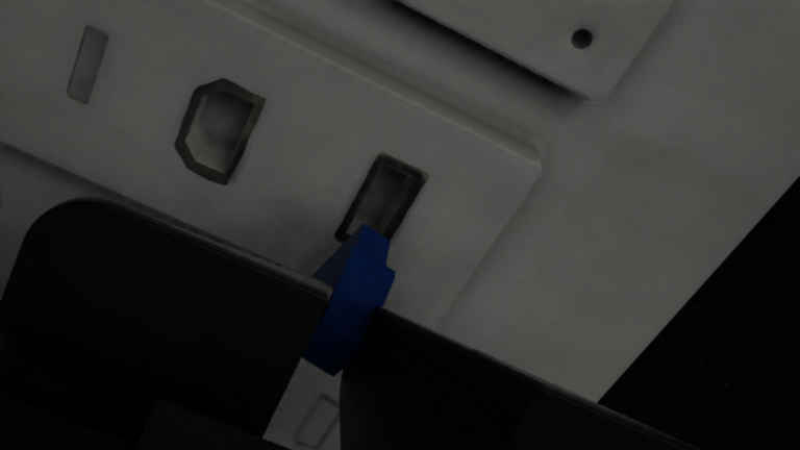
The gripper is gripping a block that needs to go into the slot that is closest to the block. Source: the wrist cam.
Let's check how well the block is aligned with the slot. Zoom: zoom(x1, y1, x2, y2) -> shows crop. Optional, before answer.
zoom(220, 120, 510, 410)
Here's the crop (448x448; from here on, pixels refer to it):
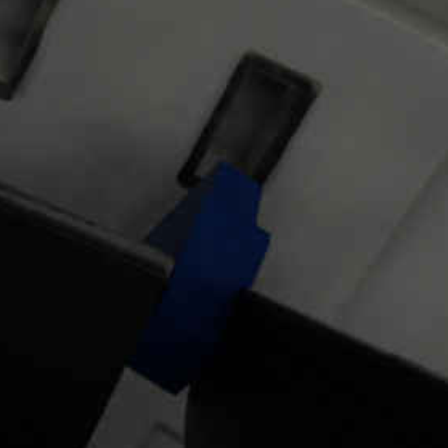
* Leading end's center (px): [200, 215]
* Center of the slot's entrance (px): [246, 135]
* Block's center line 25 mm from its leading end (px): [167, 348]
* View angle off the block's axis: 39°
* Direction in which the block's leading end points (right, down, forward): [0.10, -0.58, 0.81]
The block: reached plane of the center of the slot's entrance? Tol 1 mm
No
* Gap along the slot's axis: 11.3 mm
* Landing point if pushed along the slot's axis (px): [210, 169]
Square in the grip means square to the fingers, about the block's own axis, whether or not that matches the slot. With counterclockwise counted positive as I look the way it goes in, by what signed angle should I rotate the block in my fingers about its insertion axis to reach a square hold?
13°
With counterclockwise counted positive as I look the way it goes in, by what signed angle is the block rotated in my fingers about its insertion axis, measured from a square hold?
-13°
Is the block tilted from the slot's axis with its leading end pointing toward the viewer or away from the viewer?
Toward
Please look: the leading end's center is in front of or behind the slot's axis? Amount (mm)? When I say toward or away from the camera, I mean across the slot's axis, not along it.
Behind, 6.6 mm
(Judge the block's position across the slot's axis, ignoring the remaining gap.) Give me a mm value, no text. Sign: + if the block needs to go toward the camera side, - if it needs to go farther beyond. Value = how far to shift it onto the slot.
6.6
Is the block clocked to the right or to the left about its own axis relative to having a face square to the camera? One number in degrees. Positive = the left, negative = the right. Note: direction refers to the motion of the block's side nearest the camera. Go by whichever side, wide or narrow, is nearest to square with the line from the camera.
-25
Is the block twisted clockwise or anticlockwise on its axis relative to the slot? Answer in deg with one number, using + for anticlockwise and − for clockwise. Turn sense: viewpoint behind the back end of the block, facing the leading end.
-11
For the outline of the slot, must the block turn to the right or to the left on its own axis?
Left
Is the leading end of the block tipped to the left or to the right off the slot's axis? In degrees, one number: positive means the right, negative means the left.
+1
